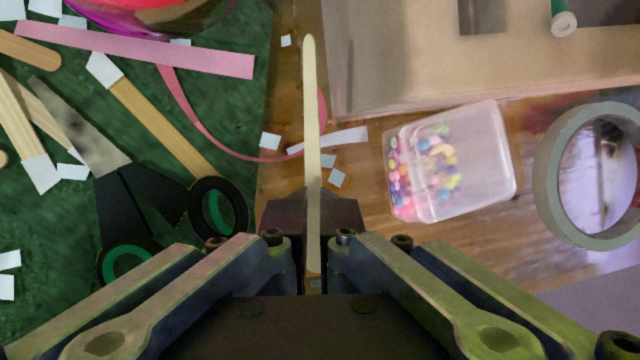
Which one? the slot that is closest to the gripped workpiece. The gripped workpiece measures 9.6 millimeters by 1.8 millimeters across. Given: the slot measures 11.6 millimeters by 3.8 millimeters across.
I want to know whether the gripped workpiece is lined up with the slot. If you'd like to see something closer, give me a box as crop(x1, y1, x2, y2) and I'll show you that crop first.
crop(270, 220, 370, 320)
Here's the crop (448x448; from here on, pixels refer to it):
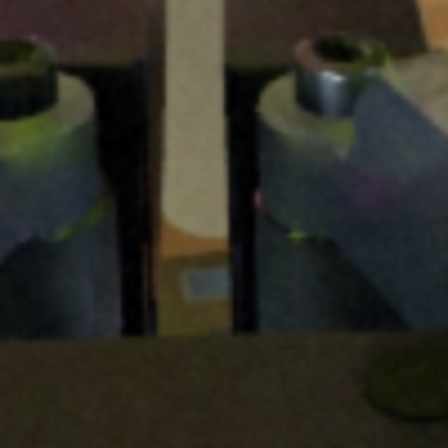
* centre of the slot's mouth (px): (239, 279)
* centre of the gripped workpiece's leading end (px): (206, 232)
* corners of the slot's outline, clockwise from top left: (186, 272), (286, 260), (293, 286), (191, 299)
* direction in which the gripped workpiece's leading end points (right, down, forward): [0.02, 0.85, 0.52]
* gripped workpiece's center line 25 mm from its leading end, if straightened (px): (206, 65)
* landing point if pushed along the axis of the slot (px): (206, 278)
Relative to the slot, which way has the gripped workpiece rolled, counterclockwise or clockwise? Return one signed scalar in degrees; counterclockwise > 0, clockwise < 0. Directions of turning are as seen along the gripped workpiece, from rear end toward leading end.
-19
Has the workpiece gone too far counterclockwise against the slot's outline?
No
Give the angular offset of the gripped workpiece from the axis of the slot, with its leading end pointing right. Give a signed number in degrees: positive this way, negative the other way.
1
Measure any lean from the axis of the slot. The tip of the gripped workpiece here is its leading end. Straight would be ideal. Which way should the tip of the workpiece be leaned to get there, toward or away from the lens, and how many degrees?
Away from the lens, 3°
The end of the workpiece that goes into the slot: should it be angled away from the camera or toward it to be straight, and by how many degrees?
Away from the camera, 3°
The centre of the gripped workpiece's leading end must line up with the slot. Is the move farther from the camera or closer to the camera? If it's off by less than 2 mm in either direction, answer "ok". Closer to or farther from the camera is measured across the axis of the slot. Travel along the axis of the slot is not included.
ok
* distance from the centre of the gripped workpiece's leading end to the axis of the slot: 3.8 mm
